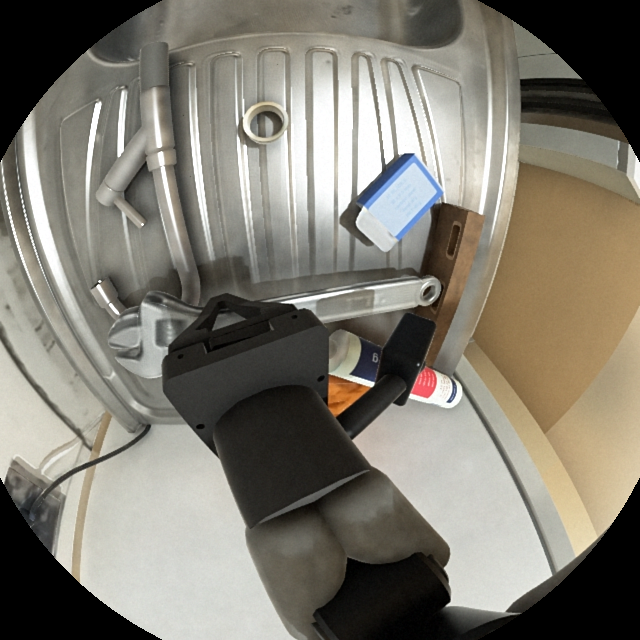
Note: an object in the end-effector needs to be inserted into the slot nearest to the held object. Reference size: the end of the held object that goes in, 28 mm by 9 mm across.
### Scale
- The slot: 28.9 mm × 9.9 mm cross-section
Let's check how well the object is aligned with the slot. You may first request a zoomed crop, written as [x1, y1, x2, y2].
[340, 210, 460, 330]
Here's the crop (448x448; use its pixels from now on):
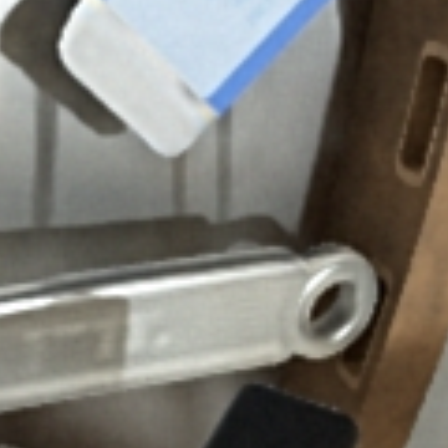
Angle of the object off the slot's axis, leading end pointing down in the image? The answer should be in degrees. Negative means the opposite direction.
-7
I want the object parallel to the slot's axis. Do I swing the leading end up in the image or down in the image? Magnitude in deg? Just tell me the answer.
Down, 7°
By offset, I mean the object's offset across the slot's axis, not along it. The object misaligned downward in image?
No
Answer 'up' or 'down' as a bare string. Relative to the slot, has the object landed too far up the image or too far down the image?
up
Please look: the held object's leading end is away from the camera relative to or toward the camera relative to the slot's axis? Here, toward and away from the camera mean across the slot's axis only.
Toward
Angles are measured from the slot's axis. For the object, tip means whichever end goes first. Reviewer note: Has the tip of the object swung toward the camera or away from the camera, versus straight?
The tip has swung 2° away from the camera.
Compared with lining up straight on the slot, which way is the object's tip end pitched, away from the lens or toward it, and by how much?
Away from the lens, 2°
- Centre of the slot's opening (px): [363, 324]
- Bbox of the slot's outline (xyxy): [341, 271, 387, 376]
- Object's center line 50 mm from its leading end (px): [203, 320]
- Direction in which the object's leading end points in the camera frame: [0.97, -0.17, 0.19]
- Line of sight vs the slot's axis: 52°
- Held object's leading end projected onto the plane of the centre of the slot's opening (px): [373, 294]
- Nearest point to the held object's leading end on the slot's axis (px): [358, 324]
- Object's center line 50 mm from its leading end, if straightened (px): [198, 295]
